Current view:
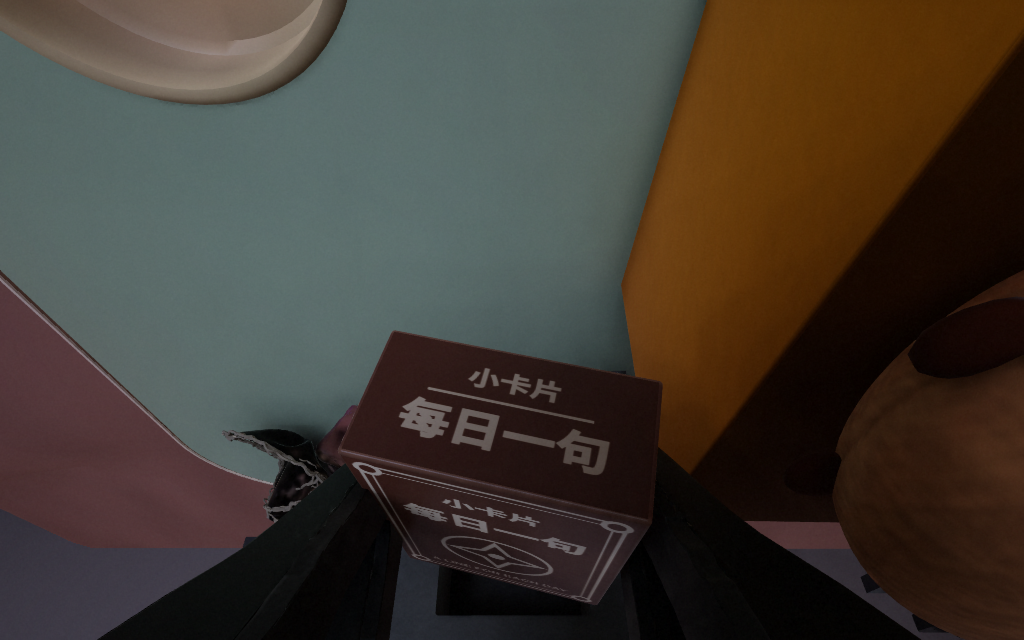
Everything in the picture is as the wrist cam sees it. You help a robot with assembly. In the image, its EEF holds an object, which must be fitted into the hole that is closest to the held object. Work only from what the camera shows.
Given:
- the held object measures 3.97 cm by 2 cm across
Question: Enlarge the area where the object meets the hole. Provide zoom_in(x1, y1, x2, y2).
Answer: zoom_in(310, 200, 750, 640)
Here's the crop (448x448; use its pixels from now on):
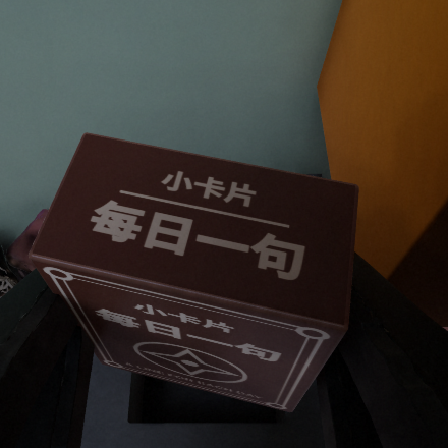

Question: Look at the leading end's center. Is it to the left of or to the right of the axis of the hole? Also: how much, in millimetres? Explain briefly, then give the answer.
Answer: Leading end at (205, 337), hole at (206, 376)
Gap along the axis ≈ 49.4 mm
Pushed straight in, it lands at (209, 393)
Its miss has a component of 2.8 px right
Scale that way ≈ 3.53 px/mm
Offset = 2.8 / 3.53 = 0.8 mm
Answer: Right, 0.8 mm

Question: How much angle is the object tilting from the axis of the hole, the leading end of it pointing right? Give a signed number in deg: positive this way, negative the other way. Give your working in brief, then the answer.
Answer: Leading end at (205, 337)
50 mm back along its center line: (200, 234)
If it were straight, that would be at (196, 222)
The difference has a component of 4.0 px right
At about 7.27 px/mm, that's 4.0 / 7.27 = 0.6 mm
Its back end leans asin(0.6 / 50) = 1° that way, so its leading end points left
Answer: -1

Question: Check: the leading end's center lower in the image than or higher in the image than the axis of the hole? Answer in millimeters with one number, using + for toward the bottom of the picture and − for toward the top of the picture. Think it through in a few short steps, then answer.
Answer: Leading end at (205, 337), hole at (206, 376)
Gap along the axis ≈ 49.4 mm
Pushed straight in, it lands at (209, 393)
Its miss has a component of 17.3 px toward the bottom of the picture
Scale that way ≈ 3.82 px/mm
Offset = 17.3 / 3.82 = 4.5 mm
Answer: 4.5

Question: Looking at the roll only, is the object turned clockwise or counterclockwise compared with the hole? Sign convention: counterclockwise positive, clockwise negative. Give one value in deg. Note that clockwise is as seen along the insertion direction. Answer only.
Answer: -13

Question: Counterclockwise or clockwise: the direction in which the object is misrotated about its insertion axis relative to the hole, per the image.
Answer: clockwise

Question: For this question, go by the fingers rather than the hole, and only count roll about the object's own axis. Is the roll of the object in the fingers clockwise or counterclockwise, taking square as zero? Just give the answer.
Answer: Clockwise

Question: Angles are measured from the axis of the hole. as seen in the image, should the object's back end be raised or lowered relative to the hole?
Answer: it should be raised.

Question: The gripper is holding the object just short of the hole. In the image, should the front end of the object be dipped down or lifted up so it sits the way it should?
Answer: down

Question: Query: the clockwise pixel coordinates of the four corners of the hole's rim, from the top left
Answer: (134, 334), (279, 334), (286, 422), (127, 423)
